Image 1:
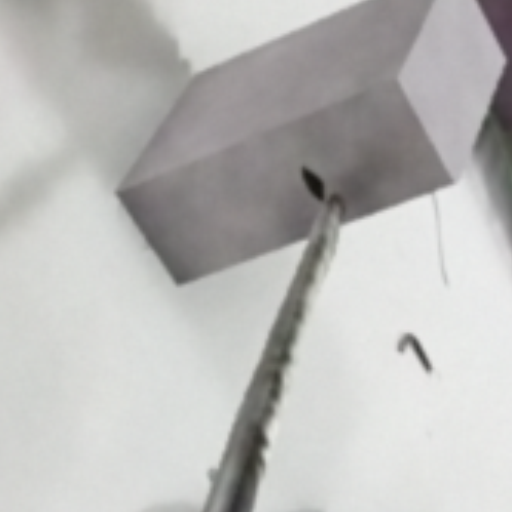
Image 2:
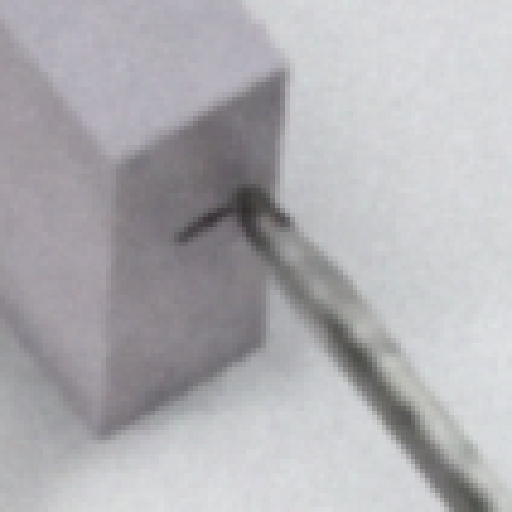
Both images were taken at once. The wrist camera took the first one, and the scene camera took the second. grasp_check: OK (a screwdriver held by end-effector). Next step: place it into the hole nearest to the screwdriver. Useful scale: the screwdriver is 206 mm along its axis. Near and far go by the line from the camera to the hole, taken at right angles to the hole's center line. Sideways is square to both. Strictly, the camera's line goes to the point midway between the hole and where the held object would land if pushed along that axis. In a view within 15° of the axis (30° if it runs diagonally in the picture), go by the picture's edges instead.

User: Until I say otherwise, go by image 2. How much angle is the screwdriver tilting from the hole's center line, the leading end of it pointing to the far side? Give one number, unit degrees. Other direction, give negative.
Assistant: 8.9
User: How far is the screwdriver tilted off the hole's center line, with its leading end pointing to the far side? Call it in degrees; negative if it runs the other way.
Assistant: 8.9
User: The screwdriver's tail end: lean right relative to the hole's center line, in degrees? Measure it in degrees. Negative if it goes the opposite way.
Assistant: -0.4
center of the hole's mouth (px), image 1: (314, 183)
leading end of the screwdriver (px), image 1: (339, 198)
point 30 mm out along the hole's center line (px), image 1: (255, 299)
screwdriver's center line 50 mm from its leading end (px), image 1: (277, 369)
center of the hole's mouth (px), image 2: (205, 222)
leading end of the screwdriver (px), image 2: (240, 193)
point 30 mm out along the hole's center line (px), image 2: (408, 478)
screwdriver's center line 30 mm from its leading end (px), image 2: (428, 432)
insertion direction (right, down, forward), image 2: [-0.55, -0.72, 0.43]
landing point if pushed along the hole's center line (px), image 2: (237, 189)
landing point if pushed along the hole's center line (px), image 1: (340, 196)
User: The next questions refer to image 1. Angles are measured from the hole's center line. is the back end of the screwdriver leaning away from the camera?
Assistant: no
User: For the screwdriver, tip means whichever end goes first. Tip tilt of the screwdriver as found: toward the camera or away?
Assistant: As found, the tip is tilted 8.6° away from the camera.
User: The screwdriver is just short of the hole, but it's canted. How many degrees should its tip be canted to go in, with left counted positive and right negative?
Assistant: -2.3°
